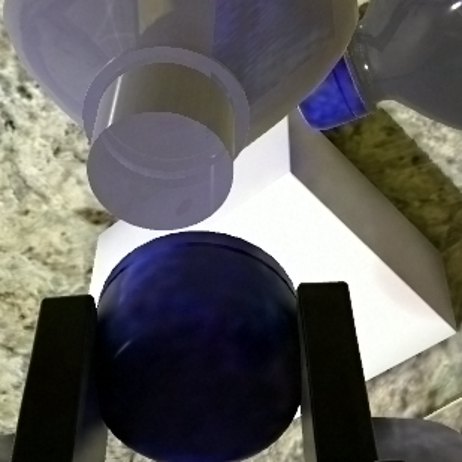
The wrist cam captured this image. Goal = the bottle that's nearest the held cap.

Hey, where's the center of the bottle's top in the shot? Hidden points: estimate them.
[159, 174]
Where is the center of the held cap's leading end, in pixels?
[198, 316]
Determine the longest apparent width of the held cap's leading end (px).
202
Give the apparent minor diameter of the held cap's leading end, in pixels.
163
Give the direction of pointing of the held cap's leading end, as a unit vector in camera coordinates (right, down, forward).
[0.04, -0.56, 0.83]
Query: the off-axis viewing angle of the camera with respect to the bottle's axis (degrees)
37
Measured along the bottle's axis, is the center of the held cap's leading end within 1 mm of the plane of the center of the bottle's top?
no
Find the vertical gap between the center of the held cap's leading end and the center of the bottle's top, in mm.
35.3
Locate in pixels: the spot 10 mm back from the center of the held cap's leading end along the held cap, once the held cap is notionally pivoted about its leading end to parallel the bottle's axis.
[195, 364]
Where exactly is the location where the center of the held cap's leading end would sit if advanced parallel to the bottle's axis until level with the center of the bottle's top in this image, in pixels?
[205, 176]
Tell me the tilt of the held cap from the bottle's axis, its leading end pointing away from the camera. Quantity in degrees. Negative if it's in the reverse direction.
9
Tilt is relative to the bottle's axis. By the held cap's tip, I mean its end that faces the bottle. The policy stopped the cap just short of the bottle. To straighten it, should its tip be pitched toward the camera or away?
Its tip should be pitched toward the camera.
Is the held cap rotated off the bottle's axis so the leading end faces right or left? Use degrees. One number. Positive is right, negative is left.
-1
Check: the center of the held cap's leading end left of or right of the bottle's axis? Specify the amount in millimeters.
8.1 mm right
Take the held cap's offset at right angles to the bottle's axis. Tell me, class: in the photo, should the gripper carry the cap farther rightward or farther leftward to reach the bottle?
It should carry it farther leftward.
